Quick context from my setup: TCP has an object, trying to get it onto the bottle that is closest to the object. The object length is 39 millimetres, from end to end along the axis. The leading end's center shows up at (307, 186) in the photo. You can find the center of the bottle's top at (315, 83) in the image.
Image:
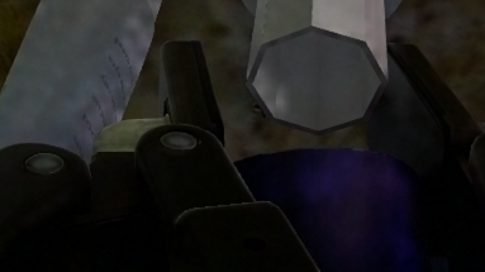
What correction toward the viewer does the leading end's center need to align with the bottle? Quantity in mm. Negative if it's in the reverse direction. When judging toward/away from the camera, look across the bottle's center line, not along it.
10.7
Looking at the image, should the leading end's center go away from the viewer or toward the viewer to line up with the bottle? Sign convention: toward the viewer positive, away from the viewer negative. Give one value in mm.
10.7
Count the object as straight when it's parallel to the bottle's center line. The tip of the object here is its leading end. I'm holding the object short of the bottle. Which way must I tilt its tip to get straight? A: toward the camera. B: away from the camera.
B
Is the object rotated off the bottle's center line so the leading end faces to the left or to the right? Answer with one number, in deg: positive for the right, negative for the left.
-8
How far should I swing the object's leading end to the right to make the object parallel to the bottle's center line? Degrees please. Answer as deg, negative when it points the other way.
8
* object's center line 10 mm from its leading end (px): (313, 246)
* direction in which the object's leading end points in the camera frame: [0.02, -0.87, 0.48]
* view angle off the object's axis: 70 deg
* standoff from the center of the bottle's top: 14.2 mm
